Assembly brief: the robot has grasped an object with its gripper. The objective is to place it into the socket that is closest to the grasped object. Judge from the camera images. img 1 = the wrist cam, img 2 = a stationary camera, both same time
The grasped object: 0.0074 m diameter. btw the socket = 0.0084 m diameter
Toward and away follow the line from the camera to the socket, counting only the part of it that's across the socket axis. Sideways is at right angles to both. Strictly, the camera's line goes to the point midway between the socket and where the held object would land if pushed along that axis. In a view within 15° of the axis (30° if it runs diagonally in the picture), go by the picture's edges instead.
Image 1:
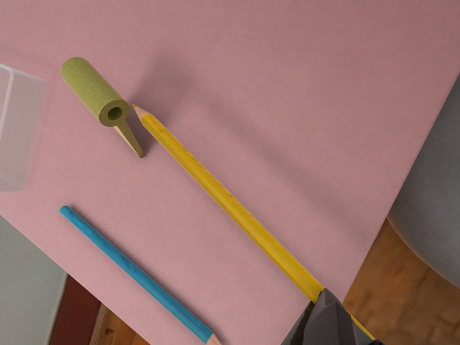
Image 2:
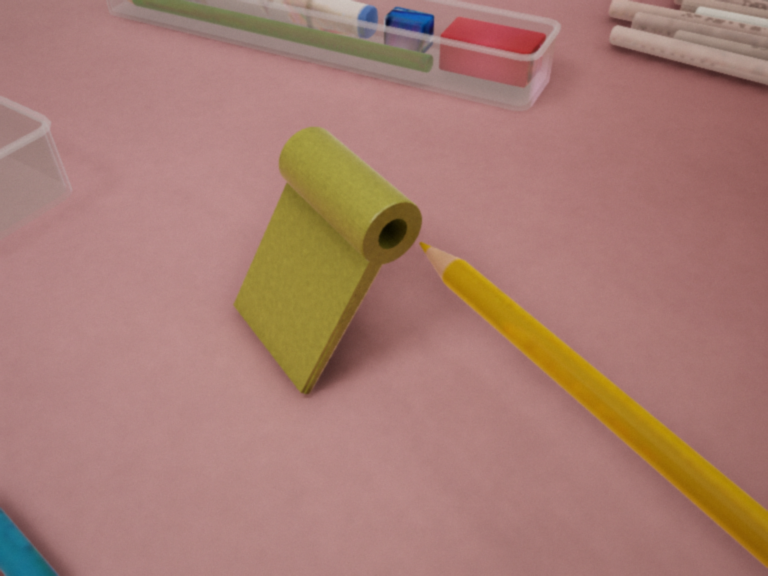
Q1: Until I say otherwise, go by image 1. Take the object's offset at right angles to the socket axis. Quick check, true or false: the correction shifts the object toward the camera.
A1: True
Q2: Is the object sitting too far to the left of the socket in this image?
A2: No
